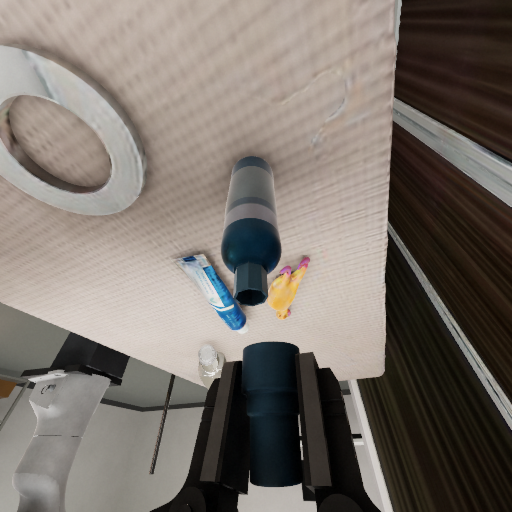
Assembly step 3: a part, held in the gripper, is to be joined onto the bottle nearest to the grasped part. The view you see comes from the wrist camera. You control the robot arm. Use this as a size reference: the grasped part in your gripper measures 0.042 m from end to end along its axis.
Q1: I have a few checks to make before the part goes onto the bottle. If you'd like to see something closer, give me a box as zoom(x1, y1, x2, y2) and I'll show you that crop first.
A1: zoom(130, 232, 410, 512)
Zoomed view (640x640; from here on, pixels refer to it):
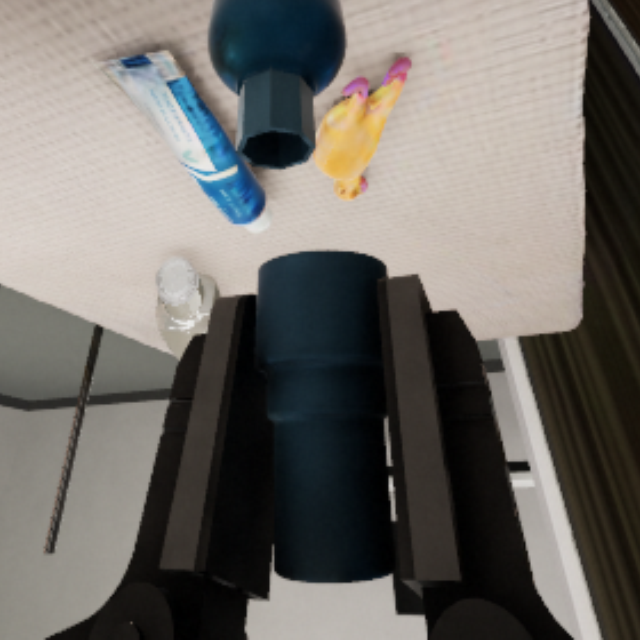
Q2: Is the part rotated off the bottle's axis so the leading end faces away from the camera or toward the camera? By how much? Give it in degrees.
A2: Toward, 5°
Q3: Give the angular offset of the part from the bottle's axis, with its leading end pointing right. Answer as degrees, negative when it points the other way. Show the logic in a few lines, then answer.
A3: Leading end at [322, 267]
30 mm back along its center line: [336, 467]
If it were straight, that would be at [332, 467]
The difference has a component of 3.9 px right
At about 6.47 px/mm, that's 3.9 / 6.47 = 0.6 mm
Its tail end leans asin(0.6 / 30) = 1° that way, so its leading end points left
So: -1
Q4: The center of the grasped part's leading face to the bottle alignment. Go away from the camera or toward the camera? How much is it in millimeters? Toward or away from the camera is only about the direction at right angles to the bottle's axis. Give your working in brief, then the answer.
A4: Leading end at [322, 267], bottle at [275, 150]
Gap along the axis ≈ 28.4 mm
Pushed straight on, it lands at [315, 142]
Its miss has a component of 7.1 px toward the camera
Scale that way ≈ 2.34 px/mm
Offset = 7.1 / 2.34 = 3.0 mm
So: Away, 3.0 mm
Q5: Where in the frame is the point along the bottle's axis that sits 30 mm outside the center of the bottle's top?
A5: [274, 282]
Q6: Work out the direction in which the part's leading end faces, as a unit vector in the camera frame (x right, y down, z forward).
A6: [-0.03, -0.79, 0.61]
